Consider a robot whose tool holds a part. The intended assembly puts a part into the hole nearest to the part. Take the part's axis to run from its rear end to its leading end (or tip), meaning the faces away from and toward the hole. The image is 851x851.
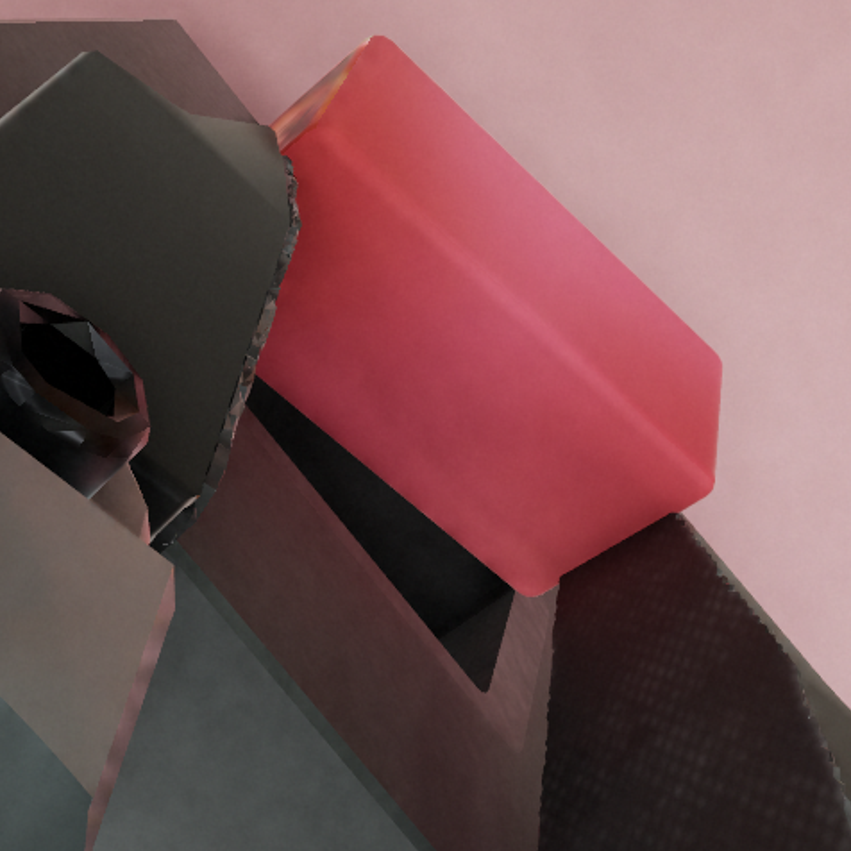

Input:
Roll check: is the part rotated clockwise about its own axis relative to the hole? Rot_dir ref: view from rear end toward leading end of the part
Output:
no
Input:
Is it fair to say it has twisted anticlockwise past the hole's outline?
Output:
Yes
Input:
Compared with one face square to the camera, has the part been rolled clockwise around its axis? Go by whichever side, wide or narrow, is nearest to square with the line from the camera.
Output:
no
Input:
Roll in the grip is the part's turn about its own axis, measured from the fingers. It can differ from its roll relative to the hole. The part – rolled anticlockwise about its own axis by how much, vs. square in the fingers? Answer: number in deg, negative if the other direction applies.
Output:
-0.3
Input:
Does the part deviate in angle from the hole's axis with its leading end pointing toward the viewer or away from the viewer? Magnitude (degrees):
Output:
17.3° away
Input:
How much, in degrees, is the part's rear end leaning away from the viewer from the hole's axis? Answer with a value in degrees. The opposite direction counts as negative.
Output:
-17.3
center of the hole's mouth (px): (334, 424)
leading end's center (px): (370, 390)
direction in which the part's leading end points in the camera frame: [-0.67, 0.50, 0.54]
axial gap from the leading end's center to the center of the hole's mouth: 4 mm
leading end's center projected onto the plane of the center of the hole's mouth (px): (330, 421)
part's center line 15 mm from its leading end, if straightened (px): (516, 280)
